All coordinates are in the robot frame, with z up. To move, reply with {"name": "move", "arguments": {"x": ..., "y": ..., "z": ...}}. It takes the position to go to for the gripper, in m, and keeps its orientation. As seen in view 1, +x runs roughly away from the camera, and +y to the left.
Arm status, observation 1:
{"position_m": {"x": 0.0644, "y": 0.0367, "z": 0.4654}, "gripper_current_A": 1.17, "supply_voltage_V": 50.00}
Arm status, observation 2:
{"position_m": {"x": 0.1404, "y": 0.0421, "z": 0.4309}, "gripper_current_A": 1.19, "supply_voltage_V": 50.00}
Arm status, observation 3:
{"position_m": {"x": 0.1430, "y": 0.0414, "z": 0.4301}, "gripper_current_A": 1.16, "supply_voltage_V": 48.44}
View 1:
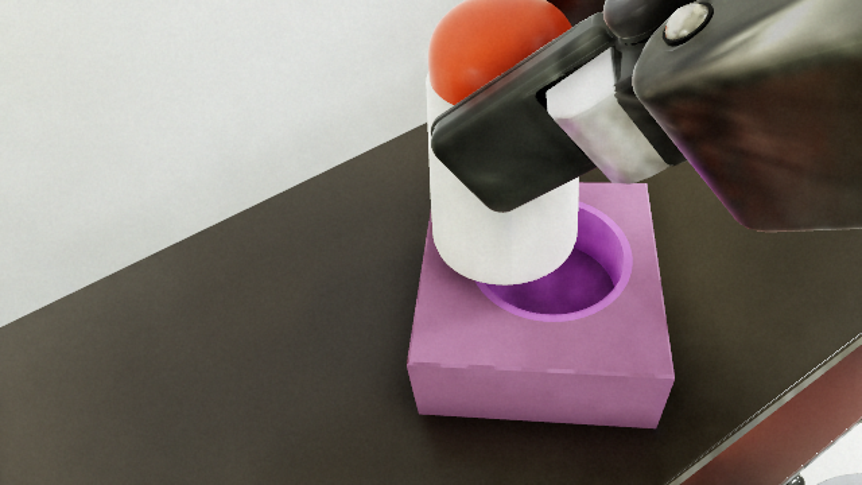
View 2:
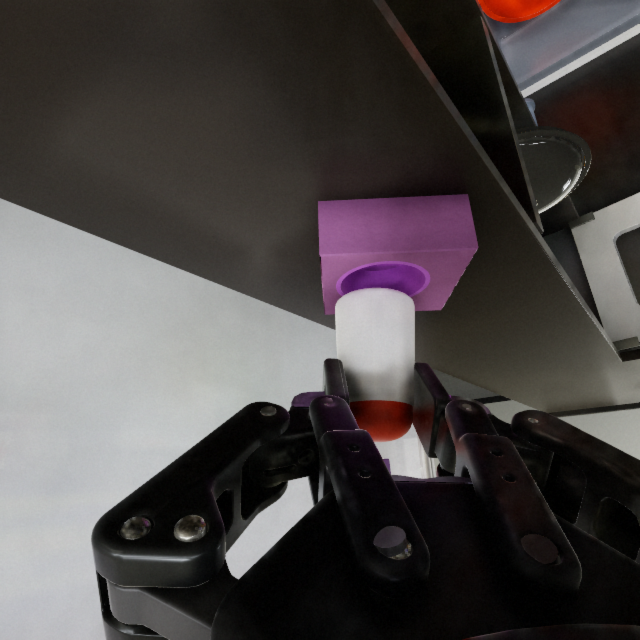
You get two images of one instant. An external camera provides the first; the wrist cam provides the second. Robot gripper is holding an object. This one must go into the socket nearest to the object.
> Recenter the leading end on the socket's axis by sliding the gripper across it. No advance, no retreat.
{"name": "move", "arguments": {"x": 0.1386, "y": 0.0311, "z": 0.4301}}
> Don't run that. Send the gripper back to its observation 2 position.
{"name": "move", "arguments": {"x": 0.1404, "y": 0.0421, "z": 0.4309}}
